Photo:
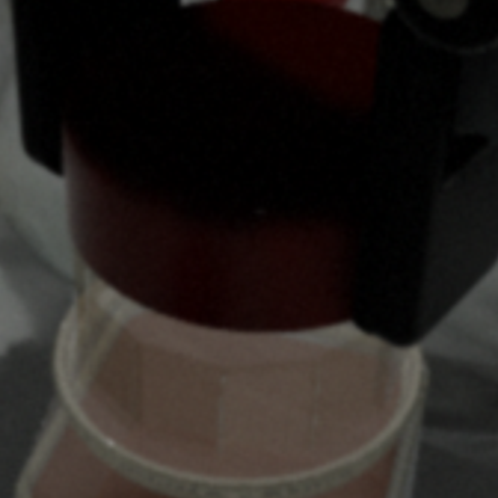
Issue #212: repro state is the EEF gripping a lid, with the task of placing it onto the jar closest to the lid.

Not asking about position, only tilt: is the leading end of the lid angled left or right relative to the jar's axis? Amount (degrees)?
right, 0.9 degrees
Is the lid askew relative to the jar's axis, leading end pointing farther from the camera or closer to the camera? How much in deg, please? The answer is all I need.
farther, 2.9 degrees
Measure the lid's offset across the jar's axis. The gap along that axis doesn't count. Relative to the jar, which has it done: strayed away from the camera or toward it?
away
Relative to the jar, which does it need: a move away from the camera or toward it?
toward
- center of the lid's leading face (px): [261, 198]
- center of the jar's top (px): [244, 258]
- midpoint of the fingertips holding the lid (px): [253, 222]
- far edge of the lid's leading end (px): [266, 92]
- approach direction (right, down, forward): [-0.06, 0.86, 0.50]
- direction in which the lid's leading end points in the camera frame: [-0.05, 0.84, 0.55]
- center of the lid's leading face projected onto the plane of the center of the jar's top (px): [260, 218]
